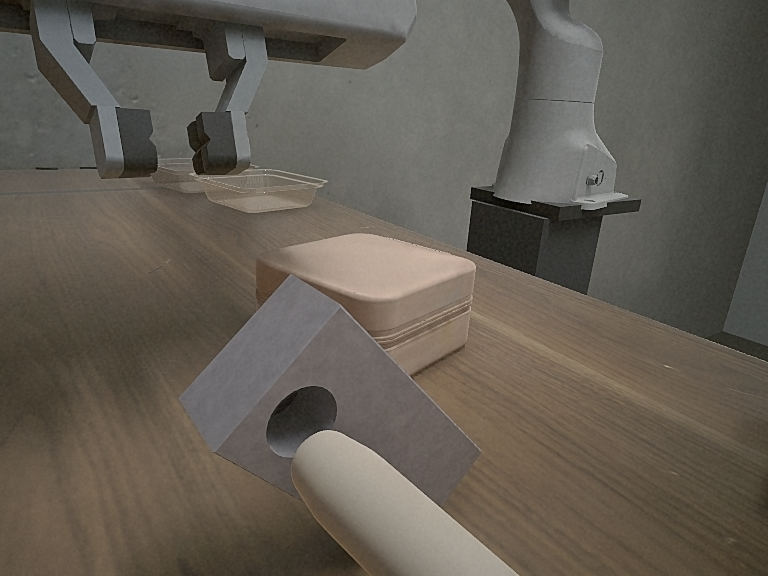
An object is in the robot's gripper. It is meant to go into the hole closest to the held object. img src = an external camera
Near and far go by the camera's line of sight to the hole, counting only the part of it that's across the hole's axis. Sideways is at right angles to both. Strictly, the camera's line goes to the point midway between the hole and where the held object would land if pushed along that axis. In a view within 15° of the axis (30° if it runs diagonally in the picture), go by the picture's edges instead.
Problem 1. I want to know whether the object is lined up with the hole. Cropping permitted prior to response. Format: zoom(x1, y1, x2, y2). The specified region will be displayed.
zoom(150, 236, 490, 576)
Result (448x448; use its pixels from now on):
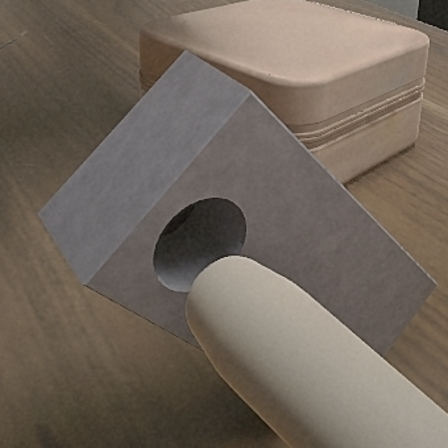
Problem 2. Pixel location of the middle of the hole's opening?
[201, 245]
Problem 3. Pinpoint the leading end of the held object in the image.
[217, 290]
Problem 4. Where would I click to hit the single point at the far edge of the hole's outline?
[226, 272]
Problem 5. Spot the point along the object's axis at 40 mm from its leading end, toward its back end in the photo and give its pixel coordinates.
[379, 441]
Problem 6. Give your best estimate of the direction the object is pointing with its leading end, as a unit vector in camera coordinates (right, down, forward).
[-0.59, -0.20, 0.78]
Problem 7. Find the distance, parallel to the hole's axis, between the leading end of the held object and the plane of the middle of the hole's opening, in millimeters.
8.2 mm
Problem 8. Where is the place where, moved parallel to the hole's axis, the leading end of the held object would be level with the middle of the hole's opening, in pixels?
[195, 264]
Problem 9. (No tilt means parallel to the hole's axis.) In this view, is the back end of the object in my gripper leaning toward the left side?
No
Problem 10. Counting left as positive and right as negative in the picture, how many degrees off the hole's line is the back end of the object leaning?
-3°
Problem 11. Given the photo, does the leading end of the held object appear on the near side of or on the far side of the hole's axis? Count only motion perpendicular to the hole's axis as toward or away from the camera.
Far side
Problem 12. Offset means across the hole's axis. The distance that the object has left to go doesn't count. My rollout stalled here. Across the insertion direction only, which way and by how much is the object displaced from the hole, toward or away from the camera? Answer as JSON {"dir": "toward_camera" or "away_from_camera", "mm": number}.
{"dir": "away_from_camera", "mm": 2.3}
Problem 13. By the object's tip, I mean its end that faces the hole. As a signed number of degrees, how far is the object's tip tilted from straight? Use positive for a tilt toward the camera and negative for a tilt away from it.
-5°
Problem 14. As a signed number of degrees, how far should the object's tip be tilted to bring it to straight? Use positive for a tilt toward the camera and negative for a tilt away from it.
+5°
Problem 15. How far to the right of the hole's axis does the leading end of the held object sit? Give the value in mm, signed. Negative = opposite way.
-3.1
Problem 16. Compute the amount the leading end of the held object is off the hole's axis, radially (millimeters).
3.8 mm
